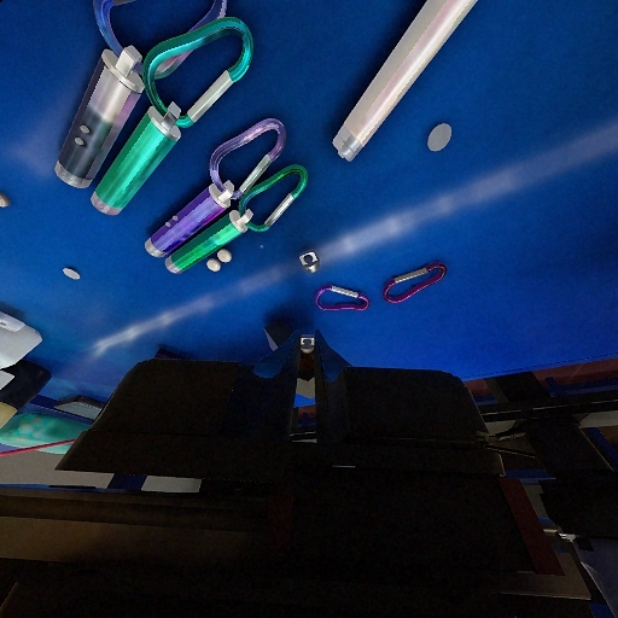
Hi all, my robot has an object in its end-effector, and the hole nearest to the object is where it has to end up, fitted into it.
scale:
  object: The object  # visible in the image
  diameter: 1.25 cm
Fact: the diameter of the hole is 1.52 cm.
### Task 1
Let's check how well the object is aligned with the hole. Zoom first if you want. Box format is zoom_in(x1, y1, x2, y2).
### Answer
zoom_in(240, 290, 370, 420)
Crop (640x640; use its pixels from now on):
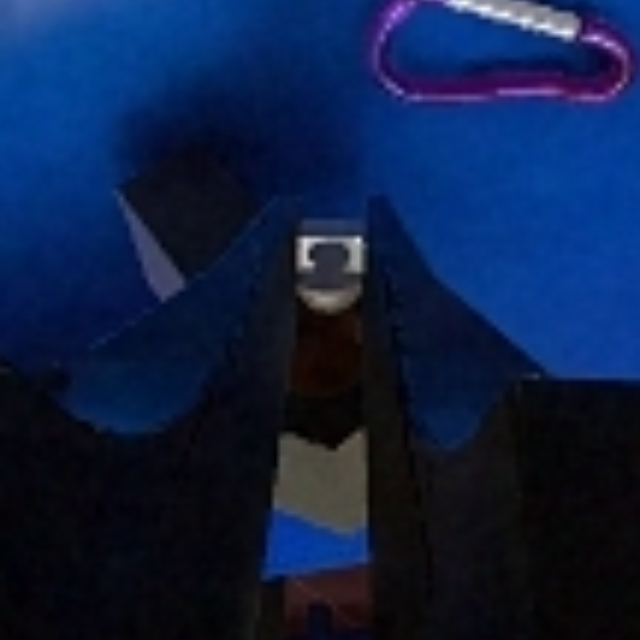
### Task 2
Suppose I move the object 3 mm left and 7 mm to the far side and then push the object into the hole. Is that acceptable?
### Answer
No. That move goes the wrong way. Swing the object's back end 6° left and 5° to the near side, pivoting on its leading end. Shift the object 3 mm left and 7 mm to the near side. Then push it straight in.
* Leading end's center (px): (329, 287)
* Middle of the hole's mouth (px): (320, 346)
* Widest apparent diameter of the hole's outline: 98 px
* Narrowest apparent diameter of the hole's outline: 85 px
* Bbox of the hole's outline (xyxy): [271, 304, 369, 391]
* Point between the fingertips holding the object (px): (330, 185)
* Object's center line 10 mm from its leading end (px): (329, 243)
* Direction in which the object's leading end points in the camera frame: [-0.01, 0.78, 0.63]
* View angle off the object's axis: 40°
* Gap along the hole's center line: 5 mm
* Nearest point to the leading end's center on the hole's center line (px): (317, 328)
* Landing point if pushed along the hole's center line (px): (332, 306)
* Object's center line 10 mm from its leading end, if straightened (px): (323, 249)
